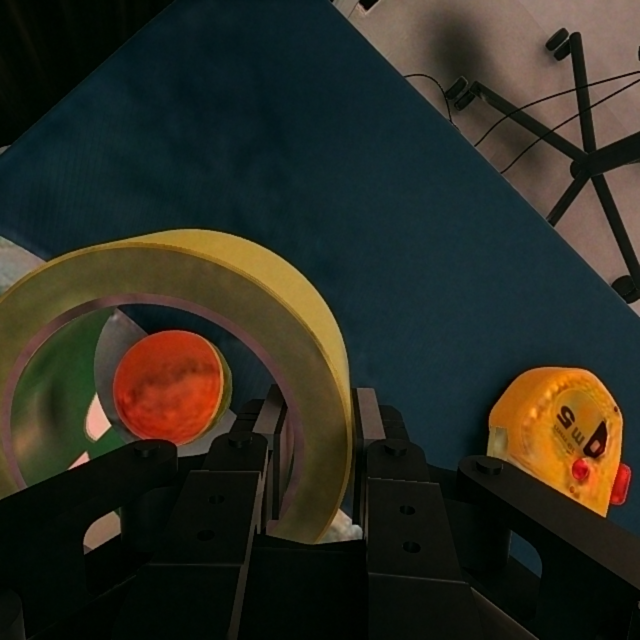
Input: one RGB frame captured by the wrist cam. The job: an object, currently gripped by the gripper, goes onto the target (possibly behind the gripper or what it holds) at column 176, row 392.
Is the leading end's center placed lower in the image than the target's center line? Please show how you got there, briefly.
Leading end at (199, 380), target at (176, 392)
Gap along the axis ≈ 24.1 mm
Pushed straight on, it lands at (194, 376)
Its miss has a component of 15.3 px up in the image
Scale that way ≈ 2.59 px/mm
Offset = 15.3 / 2.59 = 5.9 mm
=> no

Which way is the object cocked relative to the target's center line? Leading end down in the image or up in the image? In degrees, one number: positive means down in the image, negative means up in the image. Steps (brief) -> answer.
Leading end at (199, 380)
30 mm back along its center line: (172, 416)
If it were straight, that would be at (208, 387)
The difference has a component of 29.1 px down in the image
At about 3.45 px/mm, that's 29.1 / 3.45 = 8.4 mm
Its back end leans asin(8.4 / 30) = 16° that way, so its leading end points up in the image
=> -16

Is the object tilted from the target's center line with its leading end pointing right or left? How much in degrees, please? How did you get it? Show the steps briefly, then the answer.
Leading end at (199, 380)
30 mm back along its center line: (172, 416)
If it were straight, that would be at (208, 387)
The difference has a component of 35.2 px left
At about 3.52 px/mm, that's 35.2 / 3.52 = 10.0 mm
Its back end leans asin(10.0 / 30) = 19° that way, so its leading end points right
=> right, 19 degrees
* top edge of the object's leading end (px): (189, 228)
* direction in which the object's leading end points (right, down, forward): [0.04, -0.23, 0.97]
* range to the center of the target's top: 21.1 cm
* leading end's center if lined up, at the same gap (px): (179, 398)
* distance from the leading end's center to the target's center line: 8.8 mm
